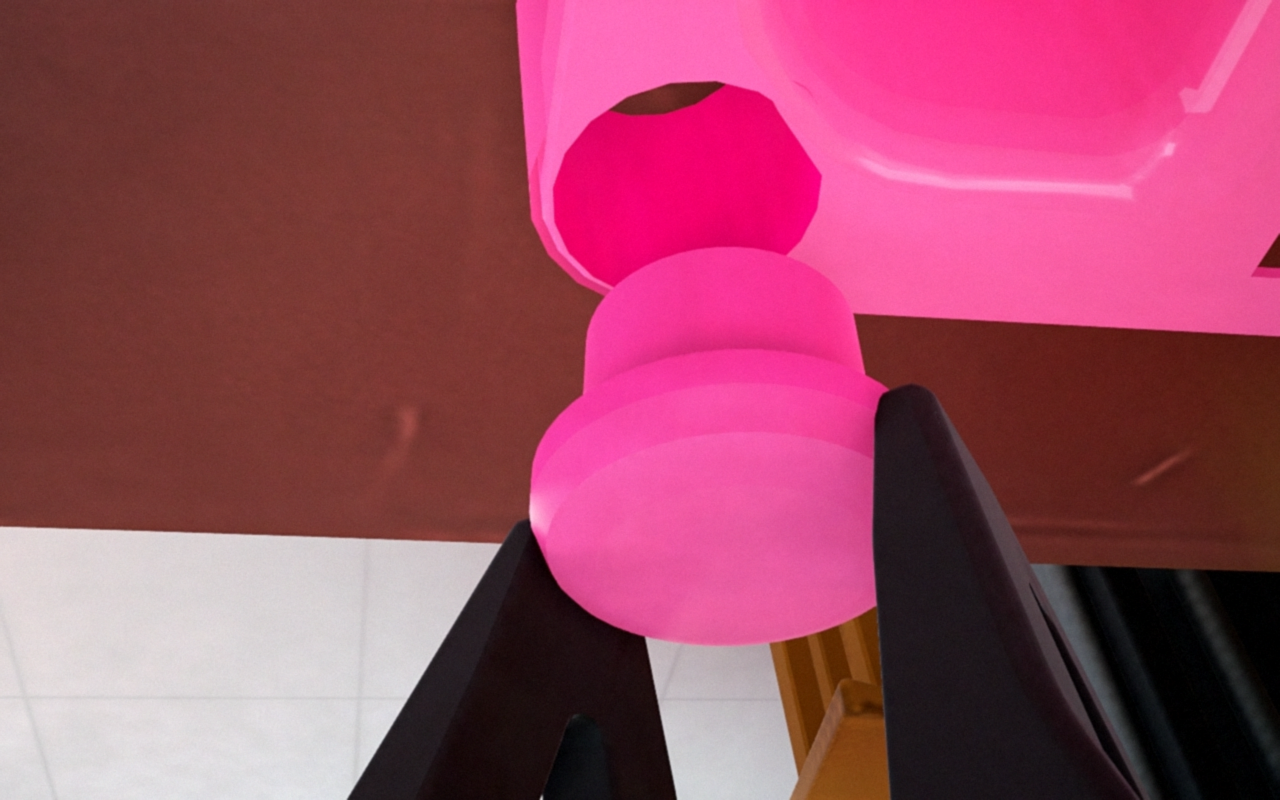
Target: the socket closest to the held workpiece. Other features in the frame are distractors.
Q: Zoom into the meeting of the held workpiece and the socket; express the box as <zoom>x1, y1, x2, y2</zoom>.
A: <zoom>340, 0, 1120, 780</zoom>
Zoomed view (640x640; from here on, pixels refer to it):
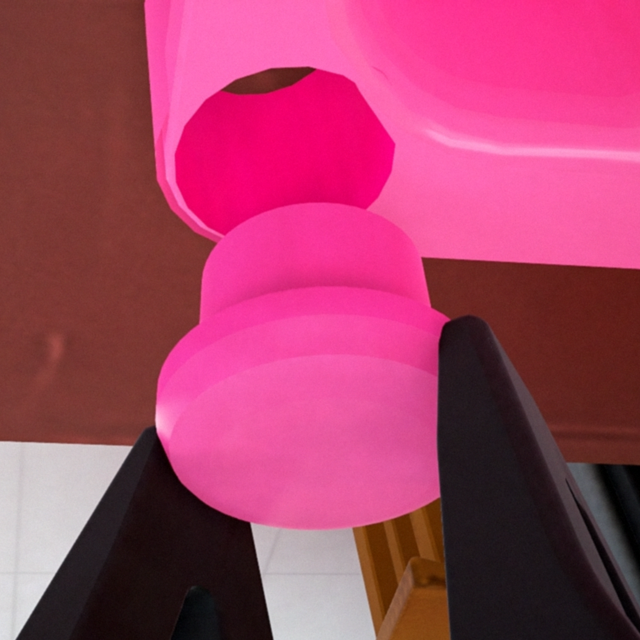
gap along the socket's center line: 15.8 mm
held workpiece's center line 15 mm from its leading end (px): [320, 405]
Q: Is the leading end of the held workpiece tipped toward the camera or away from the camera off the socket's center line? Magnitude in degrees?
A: 2° toward
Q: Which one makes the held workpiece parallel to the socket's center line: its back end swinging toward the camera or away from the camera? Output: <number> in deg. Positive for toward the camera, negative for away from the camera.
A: 2
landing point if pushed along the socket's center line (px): [290, 185]
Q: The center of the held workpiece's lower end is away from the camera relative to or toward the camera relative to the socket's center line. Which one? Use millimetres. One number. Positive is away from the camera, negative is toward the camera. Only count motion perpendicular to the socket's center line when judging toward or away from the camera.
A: 3.2
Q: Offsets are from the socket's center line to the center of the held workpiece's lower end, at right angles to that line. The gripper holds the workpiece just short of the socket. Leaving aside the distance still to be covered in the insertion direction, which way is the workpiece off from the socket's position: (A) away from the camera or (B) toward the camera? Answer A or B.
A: A
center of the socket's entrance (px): [285, 163]
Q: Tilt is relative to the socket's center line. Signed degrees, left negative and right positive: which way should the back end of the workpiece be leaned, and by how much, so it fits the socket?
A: +6°
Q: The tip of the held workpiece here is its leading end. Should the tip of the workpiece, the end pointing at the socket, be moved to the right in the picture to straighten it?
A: No
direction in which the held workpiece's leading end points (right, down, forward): [-0.01, -0.76, 0.65]
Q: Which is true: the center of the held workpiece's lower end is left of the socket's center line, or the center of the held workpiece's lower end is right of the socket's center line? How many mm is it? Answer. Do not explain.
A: 0.1 mm right
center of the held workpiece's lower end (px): [312, 284]
